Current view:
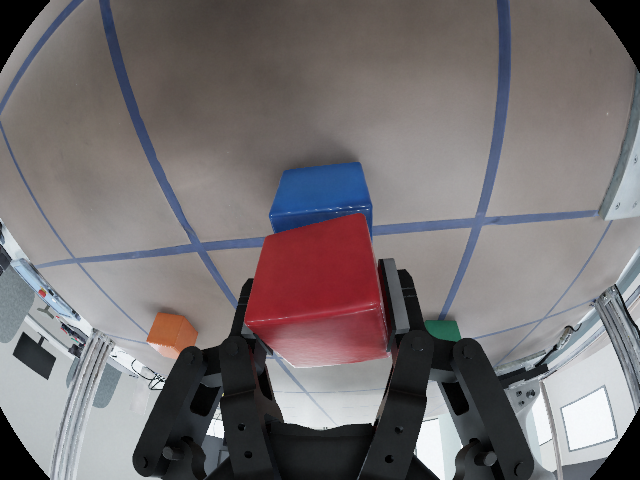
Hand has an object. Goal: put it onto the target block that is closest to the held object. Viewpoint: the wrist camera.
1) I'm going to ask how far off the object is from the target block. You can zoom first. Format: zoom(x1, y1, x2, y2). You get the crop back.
zoom(170, 170, 410, 410)
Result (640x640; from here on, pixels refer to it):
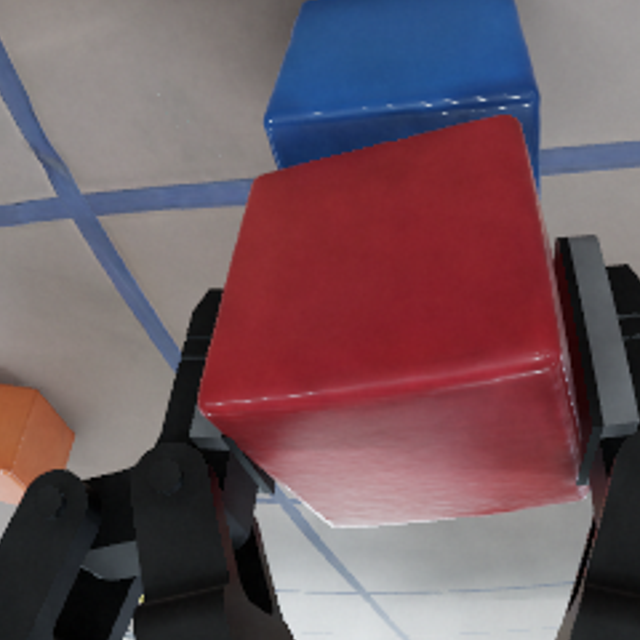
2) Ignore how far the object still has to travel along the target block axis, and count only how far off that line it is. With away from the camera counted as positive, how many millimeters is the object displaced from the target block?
4.1 mm
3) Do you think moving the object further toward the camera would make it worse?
No
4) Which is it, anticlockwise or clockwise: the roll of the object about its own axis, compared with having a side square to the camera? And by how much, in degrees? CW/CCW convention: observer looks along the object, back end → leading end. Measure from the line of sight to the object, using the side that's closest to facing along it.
anticlockwise, 17°
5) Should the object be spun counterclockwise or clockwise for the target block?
Clockwise
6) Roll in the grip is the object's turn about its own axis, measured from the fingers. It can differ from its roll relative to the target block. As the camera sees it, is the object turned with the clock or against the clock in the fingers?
against
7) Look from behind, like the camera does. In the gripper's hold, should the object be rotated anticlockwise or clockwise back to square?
It should be rotated clockwise by 11 degrees.
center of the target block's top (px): (414, 210)
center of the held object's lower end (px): (417, 233)
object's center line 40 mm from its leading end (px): (417, 415)
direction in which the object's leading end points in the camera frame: [0.02, -0.66, 0.75]
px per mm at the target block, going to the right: 5.2
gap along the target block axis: 2.2 mm
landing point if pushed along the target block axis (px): (417, 225)
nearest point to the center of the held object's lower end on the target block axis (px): (414, 218)
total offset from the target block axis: 4.1 mm
